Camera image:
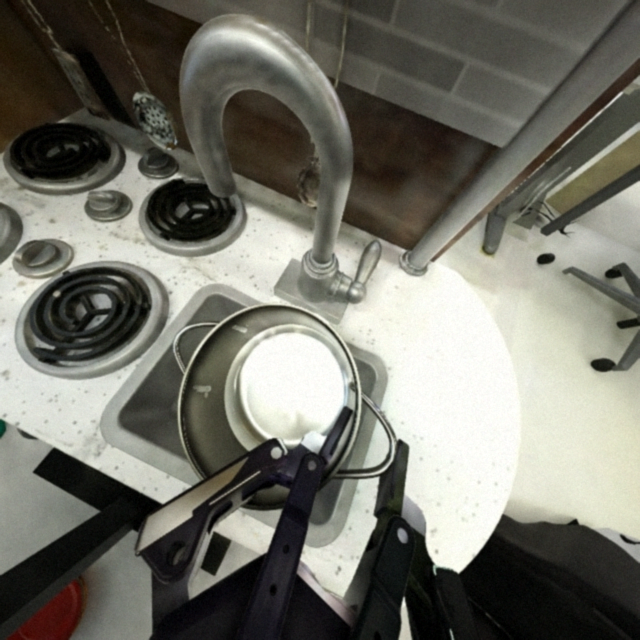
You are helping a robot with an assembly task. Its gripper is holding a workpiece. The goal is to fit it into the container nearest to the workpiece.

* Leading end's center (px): (290, 386)
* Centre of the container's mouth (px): (260, 393)
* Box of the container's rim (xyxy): [111, 290, 380, 532]
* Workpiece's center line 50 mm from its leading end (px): (269, 390)
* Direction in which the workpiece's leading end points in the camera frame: [0.17, 0.27, 0.95]
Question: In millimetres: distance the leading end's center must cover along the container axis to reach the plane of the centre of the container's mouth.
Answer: Unclear when looking along the axis: probably 22 to 46 mm. A look from the side would settle it.
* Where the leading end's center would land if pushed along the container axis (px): (291, 387)
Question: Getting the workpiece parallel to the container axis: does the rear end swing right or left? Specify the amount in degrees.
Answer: Right, 16.5 deg
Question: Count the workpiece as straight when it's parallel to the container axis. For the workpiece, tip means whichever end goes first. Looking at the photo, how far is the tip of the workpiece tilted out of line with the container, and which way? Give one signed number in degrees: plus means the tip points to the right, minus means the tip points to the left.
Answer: 16.5°
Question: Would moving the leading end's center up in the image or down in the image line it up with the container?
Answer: Down
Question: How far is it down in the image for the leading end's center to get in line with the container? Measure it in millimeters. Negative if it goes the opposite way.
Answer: +6
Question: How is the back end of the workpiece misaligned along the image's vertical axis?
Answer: Tilted down
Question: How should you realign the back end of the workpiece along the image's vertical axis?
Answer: Tilt it up
